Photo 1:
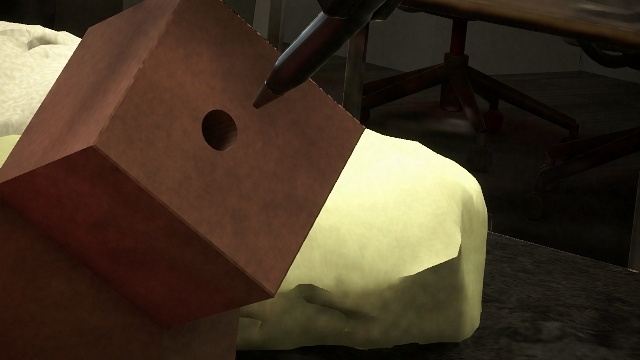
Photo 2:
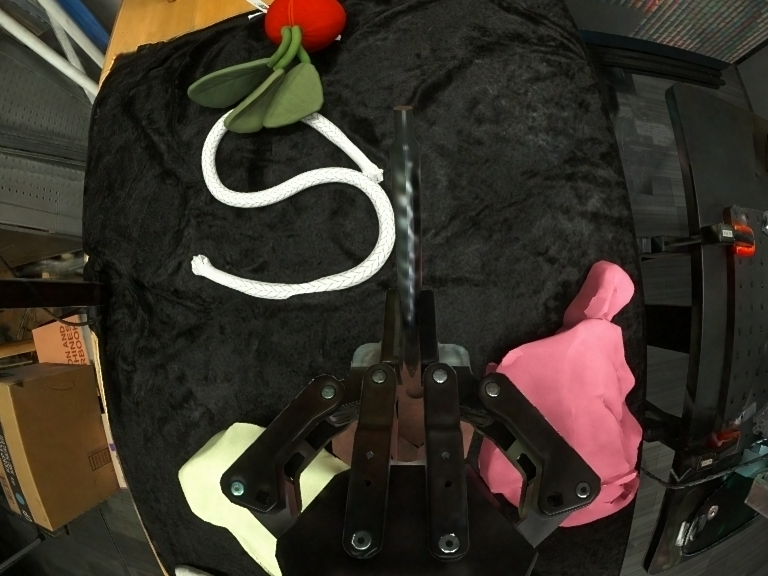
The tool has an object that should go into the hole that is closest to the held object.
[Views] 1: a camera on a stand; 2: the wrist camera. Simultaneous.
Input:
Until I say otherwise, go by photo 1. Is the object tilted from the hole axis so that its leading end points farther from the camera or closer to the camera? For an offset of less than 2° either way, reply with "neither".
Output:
closer
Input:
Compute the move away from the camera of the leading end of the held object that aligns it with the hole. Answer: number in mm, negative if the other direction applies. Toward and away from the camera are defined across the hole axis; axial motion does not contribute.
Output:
-4.3
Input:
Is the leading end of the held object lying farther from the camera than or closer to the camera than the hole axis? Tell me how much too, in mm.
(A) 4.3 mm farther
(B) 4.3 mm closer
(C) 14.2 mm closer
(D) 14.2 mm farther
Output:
A
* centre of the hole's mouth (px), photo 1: x=219, y=130
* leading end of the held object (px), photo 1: x=255, y=105
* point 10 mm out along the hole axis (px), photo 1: x=238, y=122
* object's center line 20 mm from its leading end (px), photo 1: x=295, y=66
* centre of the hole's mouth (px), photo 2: x=415, y=392
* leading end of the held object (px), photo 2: x=412, y=376
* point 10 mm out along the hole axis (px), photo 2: x=417, y=379
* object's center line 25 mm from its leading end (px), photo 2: x=411, y=349
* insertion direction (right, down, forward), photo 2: [-0.04, 0.92, 0.39]
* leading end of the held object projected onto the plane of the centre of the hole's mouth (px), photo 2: x=410, y=396
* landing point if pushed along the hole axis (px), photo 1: x=227, y=116
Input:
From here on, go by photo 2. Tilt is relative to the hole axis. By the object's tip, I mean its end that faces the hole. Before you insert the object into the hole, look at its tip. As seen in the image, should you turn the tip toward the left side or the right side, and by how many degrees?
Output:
The left side, 4 degrees
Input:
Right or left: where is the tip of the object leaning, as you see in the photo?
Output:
right
